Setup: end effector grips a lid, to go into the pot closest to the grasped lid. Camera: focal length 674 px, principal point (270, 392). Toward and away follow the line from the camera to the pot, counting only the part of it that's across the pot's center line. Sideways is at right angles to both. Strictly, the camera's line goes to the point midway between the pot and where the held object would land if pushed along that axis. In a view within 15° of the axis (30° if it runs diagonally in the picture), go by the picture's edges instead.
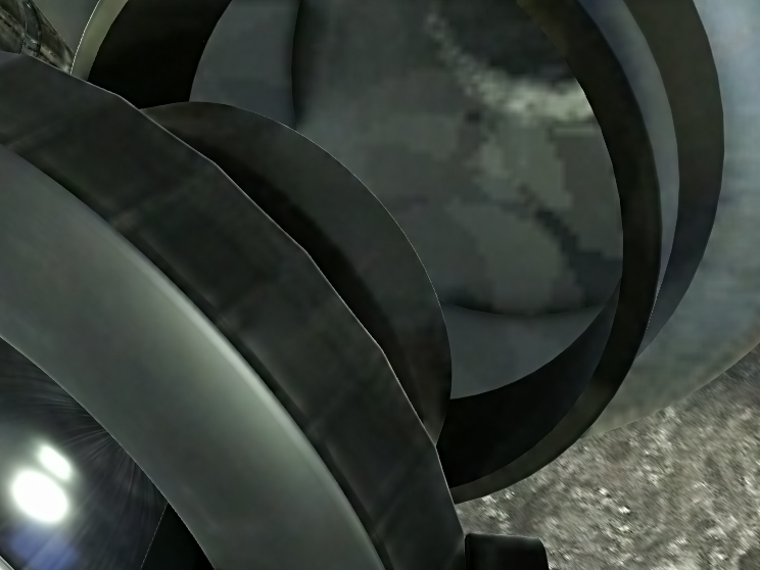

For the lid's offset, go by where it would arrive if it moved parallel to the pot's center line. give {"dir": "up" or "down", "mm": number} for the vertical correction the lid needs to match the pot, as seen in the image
{"dir": "up", "mm": 1.6}

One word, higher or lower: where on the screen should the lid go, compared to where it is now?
higher

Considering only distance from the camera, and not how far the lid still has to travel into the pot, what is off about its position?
It is too far from the camera

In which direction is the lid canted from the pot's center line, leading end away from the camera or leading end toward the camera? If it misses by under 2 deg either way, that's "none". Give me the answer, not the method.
toward

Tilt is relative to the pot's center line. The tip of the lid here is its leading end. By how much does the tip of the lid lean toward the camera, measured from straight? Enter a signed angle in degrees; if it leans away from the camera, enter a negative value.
9°

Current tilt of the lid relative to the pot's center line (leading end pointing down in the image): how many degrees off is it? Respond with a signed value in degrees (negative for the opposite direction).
-1

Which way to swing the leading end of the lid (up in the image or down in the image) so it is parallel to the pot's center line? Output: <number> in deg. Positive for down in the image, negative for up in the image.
1
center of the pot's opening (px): (300, 266)
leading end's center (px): (250, 321)
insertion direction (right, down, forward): [0.48, -0.51, 0.71]
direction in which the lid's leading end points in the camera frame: [0.56, -0.58, 0.59]
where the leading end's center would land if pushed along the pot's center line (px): (291, 286)
